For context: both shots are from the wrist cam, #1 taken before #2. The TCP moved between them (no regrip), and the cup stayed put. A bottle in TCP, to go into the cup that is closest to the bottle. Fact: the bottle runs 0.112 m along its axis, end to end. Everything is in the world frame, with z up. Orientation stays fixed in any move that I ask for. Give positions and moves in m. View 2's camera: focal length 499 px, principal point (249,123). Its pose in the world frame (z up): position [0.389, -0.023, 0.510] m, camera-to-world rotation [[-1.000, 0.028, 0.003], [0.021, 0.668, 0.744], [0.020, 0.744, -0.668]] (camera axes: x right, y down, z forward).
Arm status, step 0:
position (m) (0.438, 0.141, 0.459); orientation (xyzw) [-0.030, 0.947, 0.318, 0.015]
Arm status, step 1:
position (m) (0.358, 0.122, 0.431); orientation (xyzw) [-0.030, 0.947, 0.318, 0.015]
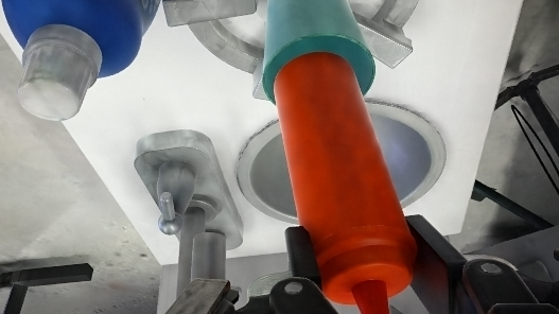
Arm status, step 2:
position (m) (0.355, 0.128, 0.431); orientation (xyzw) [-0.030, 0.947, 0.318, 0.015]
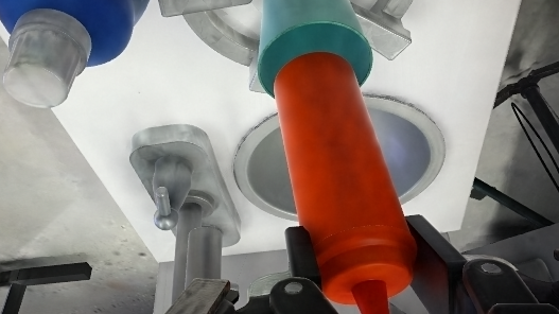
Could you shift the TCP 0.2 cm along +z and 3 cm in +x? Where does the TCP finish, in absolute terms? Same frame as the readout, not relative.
(0.385, 0.128, 0.433)
